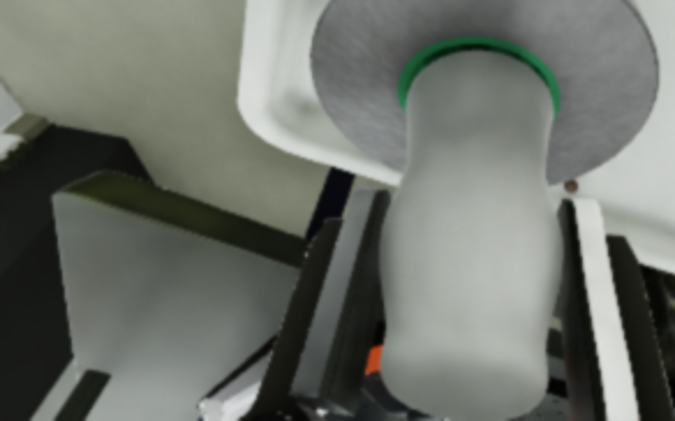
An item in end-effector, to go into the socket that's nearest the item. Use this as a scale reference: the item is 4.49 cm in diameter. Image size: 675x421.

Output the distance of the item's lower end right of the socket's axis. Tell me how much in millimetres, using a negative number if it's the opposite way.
0.7

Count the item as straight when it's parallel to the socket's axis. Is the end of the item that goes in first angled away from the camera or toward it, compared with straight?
away

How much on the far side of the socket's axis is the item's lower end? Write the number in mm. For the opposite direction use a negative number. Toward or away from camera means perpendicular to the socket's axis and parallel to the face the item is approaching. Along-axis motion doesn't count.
0.4
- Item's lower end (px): (478, 111)
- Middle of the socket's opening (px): (477, 101)
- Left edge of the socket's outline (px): (405, 94)
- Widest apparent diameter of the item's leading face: 146 px
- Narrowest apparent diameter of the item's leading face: 112 px
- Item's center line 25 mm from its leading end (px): (474, 175)
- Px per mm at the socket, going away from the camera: 2.2
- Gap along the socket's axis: 3.9 mm
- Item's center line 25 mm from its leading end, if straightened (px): (473, 183)
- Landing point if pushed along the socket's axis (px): (479, 102)
